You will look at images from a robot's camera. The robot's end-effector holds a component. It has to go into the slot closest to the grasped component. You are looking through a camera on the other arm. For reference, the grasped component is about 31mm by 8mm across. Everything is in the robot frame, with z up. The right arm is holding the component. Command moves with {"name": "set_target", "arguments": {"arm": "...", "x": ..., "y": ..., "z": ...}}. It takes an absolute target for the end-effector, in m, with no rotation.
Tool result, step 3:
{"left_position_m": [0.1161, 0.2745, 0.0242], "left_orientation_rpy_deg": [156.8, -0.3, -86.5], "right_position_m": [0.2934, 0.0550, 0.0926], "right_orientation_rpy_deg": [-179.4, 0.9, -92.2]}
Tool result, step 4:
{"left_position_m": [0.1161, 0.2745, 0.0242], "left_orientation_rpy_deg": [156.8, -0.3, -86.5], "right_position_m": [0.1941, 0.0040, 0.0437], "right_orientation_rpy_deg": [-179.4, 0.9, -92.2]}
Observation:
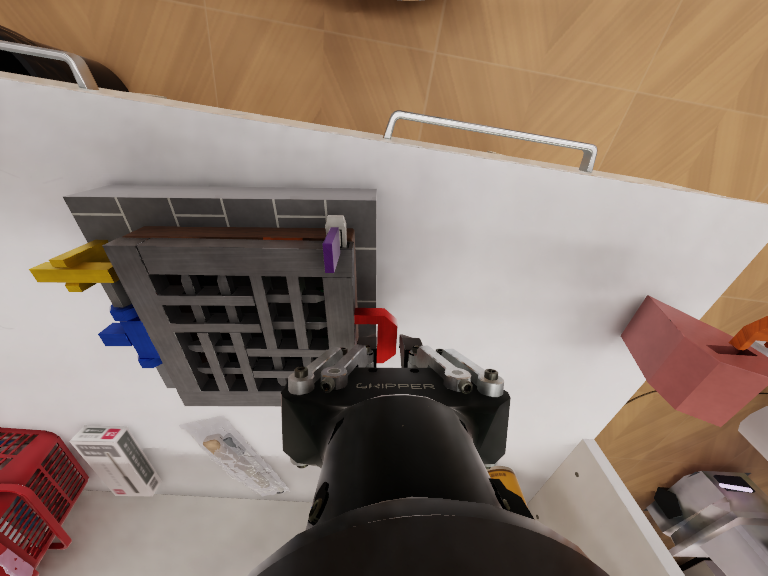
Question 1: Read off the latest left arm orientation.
[156.8, -0.3, -86.5]
